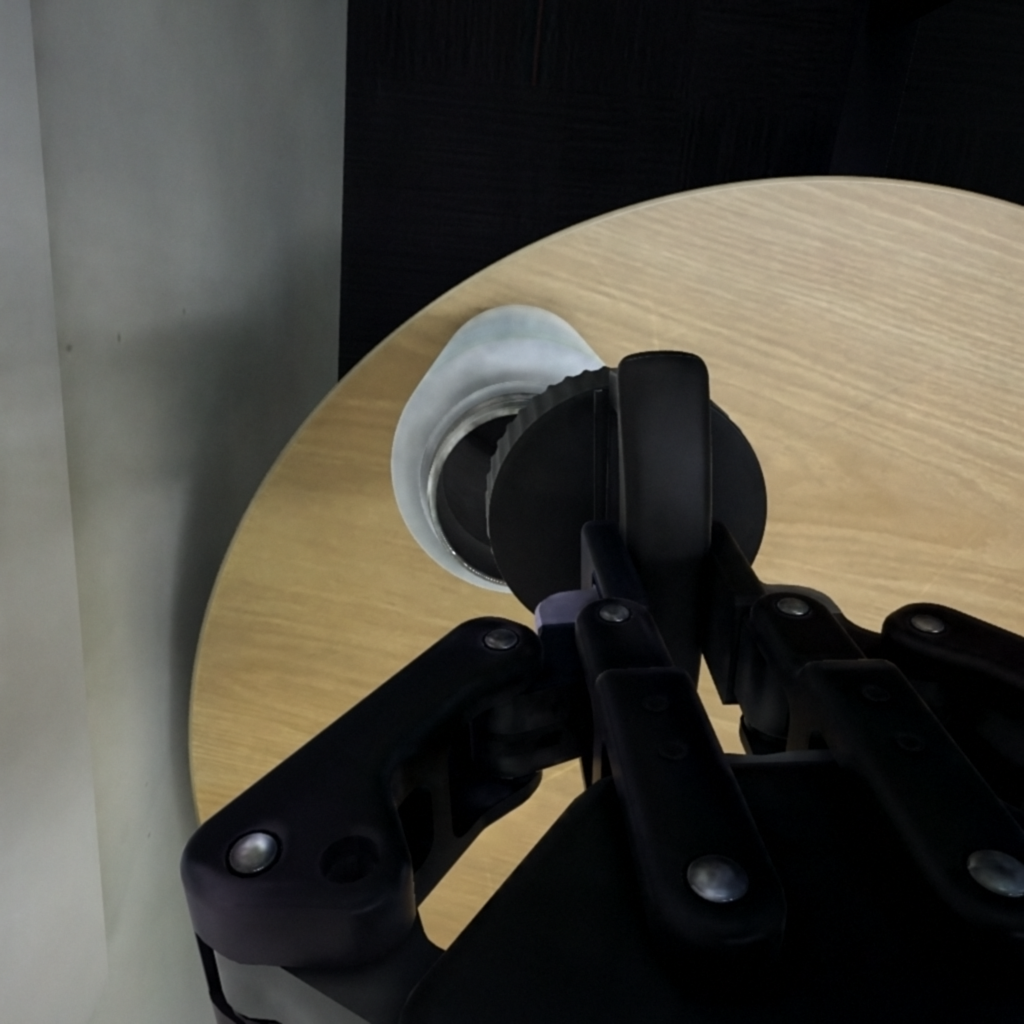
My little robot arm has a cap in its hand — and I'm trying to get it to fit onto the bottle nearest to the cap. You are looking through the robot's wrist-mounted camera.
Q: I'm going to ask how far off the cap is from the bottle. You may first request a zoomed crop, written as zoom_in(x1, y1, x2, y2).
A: zoom_in(420, 220, 960, 760)
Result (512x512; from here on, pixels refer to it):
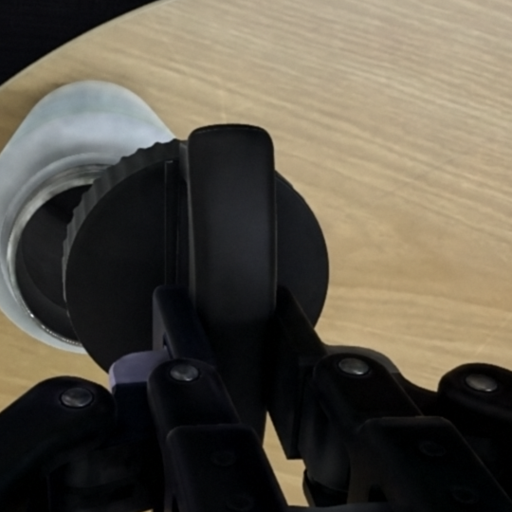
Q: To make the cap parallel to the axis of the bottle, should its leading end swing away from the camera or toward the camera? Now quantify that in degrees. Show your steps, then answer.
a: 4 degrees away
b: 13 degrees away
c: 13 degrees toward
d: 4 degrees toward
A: Leading end at (185, 259)
50 mm back along its center line: (219, 334)
If it were straight, that would be at (213, 321)
The difference has a component of 13.6 px away from the camera
At about 4.21 px/mm, that's 13.6 / 4.21 = 3.2 mm
Its back end leans asin(3.2 / 50) = 4° that way, so its leading end points toward the camera
Answer: a
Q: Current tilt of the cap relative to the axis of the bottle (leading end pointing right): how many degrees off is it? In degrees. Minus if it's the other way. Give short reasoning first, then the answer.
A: Leading end at (185, 259)
50 mm back along its center line: (219, 334)
If it were straight, that would be at (213, 321)
The difference has a component of 4.0 px right
At about 4.58 px/mm, that's 4.0 / 4.58 = 0.9 mm
Its back end leans asin(0.9 / 50) = 1° that way, so its leading end points left
Answer: -1
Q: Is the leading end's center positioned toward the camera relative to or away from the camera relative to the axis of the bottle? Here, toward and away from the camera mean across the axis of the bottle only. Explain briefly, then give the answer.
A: Leading end at (185, 259), bottle at (97, 267)
Gap along the axis ≈ 28.7 mm
Pushed straight on, it lands at (174, 234)
Its miss has a component of 14.5 px toward the camera
Scale that way ≈ 3.02 px/mm
Offset = 14.5 / 3.02 = 4.8 mm
Answer: toward
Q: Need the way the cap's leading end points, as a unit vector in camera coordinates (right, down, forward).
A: [-0.03, -0.35, 0.94]
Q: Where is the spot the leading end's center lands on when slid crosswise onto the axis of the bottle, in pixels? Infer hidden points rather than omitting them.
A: (99, 295)
